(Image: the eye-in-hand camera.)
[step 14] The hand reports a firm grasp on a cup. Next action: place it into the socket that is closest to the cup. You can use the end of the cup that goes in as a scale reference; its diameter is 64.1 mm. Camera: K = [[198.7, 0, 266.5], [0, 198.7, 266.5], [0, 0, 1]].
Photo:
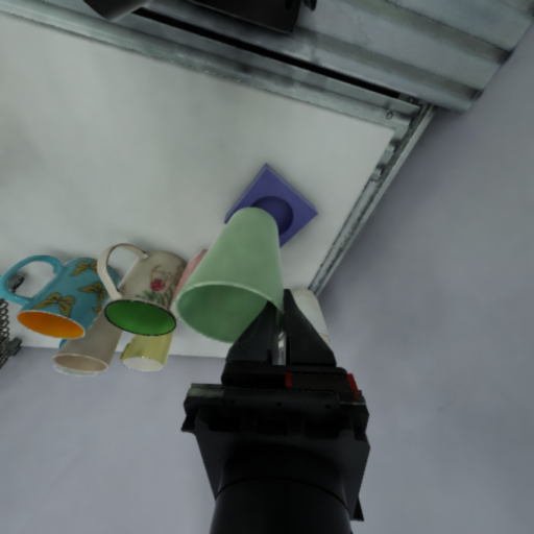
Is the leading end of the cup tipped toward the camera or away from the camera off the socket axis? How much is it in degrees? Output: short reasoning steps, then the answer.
If it were straight, the cup would be seen about 33° from end-on
It's seen about 34° from end-on
Its rear end leans 34 - 33 = 1° away from the camera, so its leading end points toward the camera
=> Toward, 1°
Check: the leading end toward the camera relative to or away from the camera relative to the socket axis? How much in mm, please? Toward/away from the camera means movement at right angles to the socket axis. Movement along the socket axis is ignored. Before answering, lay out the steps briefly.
Leading end at [253, 228], socket at [270, 218]
Gap along the axis ≈ 45.5 mm
Pushed straight in, it lands at [254, 211]
Its miss has a component of 7.7 px toward the camera
Scale that way ≈ 0.63 px/mm
Offset = 7.7 / 0.63 = 12.2 mm
=> Toward, 12.2 mm
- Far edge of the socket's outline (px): [270, 237]
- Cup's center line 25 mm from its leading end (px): [250, 240]
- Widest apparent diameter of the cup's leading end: 48 px
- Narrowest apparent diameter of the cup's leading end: 40 px
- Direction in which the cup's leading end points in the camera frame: [0.10, -0.69, 0.72]
